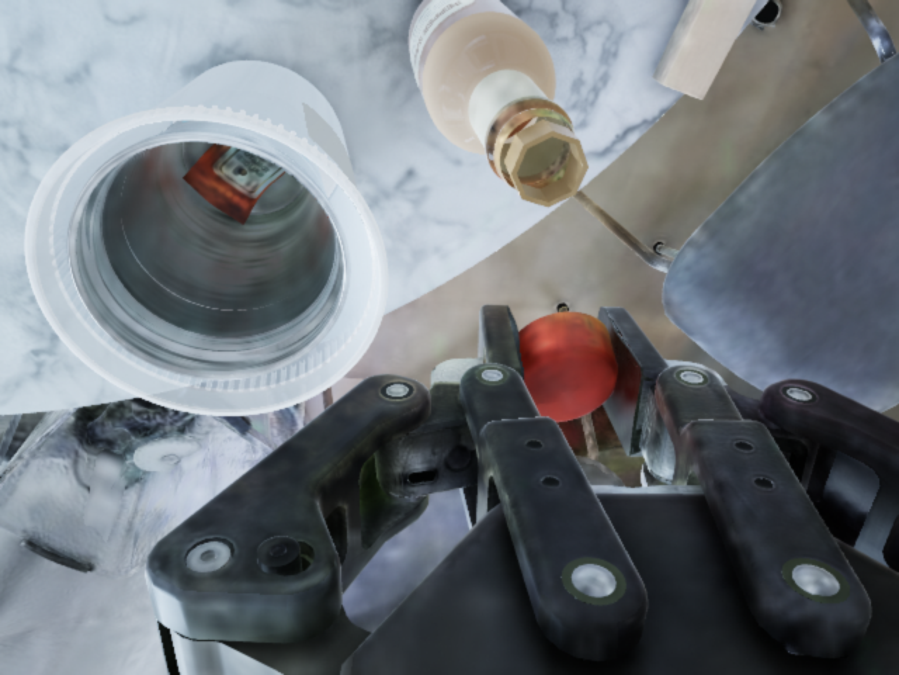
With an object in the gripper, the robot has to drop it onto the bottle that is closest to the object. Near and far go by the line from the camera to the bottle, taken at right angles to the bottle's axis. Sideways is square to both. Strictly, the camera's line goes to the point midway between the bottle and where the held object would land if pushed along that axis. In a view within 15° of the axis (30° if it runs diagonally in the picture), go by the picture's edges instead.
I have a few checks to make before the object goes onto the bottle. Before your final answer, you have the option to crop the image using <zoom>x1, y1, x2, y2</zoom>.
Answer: <zoom>400, 100, 760, 460</zoom>
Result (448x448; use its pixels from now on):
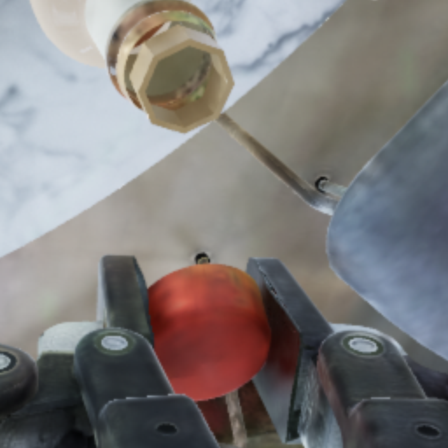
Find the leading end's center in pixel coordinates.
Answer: (196, 312)
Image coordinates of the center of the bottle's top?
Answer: (187, 87)
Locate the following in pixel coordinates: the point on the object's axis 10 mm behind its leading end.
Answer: (205, 346)
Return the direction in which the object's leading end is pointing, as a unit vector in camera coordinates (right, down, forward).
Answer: [-0.05, -0.62, 0.78]
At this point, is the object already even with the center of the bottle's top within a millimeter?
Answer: no
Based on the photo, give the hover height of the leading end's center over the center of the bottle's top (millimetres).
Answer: 38.4
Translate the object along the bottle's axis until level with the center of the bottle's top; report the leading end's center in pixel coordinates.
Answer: (152, 217)
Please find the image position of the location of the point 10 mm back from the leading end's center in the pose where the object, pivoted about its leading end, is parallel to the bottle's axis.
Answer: (210, 343)
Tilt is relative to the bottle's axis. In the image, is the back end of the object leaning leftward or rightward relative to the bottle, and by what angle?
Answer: Leftward, 6°
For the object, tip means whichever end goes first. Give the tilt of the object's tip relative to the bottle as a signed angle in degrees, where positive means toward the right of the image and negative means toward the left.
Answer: +6°
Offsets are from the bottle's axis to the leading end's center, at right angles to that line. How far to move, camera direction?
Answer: 24.3 mm toward the camera.
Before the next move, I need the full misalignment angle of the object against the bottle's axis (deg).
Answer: 6
